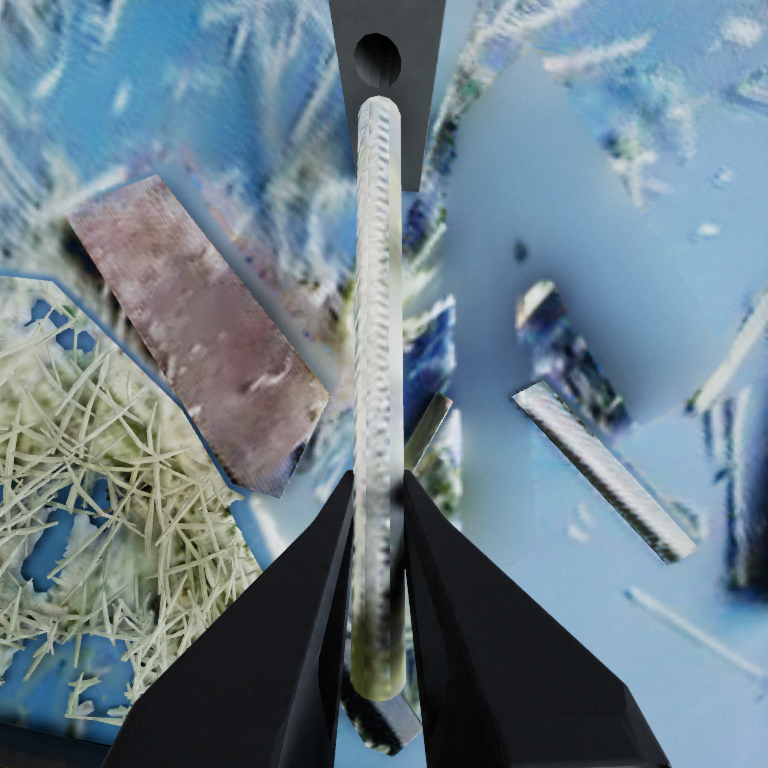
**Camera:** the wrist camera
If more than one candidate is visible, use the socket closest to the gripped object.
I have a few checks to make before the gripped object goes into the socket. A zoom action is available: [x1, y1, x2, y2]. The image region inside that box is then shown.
[220, 0, 570, 350]
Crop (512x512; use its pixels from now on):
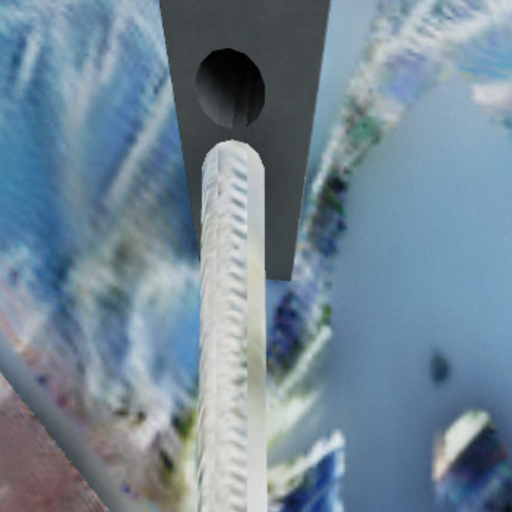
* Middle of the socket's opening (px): [230, 92]
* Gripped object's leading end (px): [233, 174]
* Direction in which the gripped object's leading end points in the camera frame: [0.00, -0.99, 0.14]
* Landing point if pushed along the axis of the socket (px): [239, 123]
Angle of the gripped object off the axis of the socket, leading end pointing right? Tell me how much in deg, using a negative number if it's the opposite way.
-6
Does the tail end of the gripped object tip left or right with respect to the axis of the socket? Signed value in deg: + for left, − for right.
-6
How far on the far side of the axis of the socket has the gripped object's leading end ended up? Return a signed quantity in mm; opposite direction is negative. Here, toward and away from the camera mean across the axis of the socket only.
7.5
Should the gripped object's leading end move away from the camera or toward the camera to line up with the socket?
Toward
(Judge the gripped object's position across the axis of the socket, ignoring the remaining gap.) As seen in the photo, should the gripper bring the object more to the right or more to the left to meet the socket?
It should bring it more to the left.
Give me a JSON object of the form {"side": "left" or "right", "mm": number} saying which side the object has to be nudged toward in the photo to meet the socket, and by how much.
{"side": "left", "mm": 3.5}
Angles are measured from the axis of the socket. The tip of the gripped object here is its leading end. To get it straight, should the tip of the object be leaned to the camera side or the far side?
Lean it 7° to the camera side.
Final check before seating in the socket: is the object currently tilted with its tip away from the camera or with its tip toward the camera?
It is tilted with its tip 7° away from the camera.
